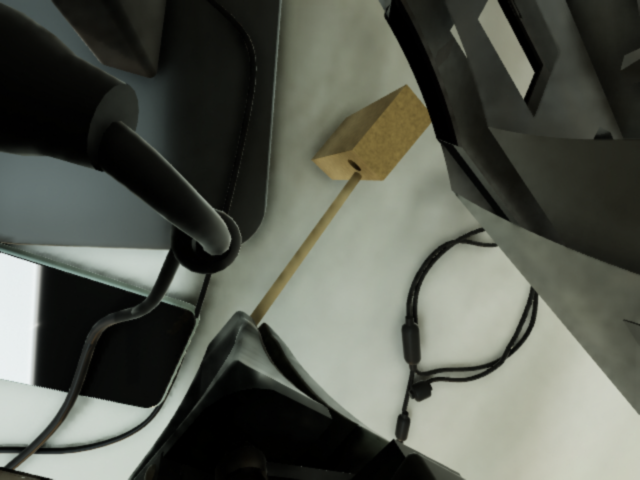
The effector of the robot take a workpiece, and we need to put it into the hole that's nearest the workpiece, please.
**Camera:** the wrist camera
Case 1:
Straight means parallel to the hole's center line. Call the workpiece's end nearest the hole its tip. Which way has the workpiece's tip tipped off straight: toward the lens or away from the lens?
Away from the lens, by 10°.
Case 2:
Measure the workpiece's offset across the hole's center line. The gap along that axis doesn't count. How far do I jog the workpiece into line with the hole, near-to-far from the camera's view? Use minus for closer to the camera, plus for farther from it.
+2.9 mm
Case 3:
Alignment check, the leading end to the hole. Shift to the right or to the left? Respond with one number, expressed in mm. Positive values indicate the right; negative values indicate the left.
-4.3
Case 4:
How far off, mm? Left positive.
-4.3 mm
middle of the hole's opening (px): x=354, y=165
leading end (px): x=358, y=175
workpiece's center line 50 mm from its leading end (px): x=295, y=262
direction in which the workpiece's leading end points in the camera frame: [0.57, -0.80, 0.19]
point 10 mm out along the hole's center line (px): x=341, y=181
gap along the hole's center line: 3.1 mm
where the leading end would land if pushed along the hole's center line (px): x=362, y=169
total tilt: 11 deg
